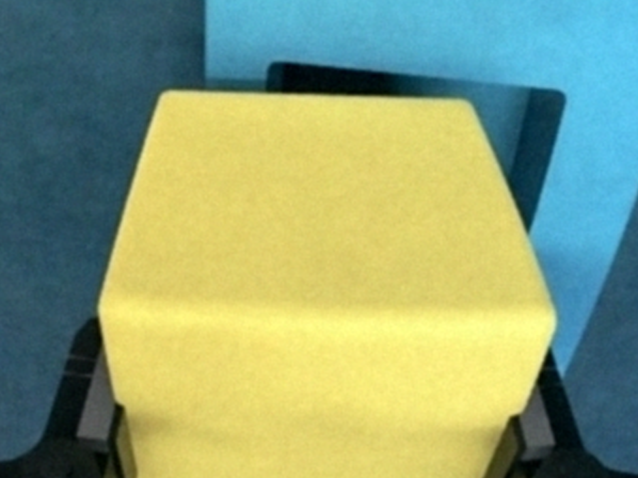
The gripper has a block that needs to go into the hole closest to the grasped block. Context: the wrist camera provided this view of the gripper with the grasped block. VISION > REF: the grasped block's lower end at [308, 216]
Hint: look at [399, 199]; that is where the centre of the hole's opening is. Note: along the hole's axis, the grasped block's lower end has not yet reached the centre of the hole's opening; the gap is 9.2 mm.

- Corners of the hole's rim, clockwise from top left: [264, 58], [568, 90], [505, 309], [255, 283]
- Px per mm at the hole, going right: 3.9
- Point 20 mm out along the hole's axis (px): [398, 249]
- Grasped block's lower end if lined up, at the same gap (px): [399, 221]
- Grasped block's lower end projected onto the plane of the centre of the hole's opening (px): [313, 194]
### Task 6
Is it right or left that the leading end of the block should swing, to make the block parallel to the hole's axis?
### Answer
Right
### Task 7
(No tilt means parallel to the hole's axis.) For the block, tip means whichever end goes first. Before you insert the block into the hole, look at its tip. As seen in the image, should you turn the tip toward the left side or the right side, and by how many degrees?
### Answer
The right side, 7 degrees
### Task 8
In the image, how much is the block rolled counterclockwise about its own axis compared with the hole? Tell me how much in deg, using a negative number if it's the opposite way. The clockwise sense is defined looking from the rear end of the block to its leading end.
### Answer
1
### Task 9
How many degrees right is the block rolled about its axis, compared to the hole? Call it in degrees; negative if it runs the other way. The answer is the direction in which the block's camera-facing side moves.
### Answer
-1
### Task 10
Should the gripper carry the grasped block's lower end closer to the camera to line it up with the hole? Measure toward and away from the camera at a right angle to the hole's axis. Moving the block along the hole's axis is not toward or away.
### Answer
Yes
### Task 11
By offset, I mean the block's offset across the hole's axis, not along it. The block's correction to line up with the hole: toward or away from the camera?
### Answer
Toward
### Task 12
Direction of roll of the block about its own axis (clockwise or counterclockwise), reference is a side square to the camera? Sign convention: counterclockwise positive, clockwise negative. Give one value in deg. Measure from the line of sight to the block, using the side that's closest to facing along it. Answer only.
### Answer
-3
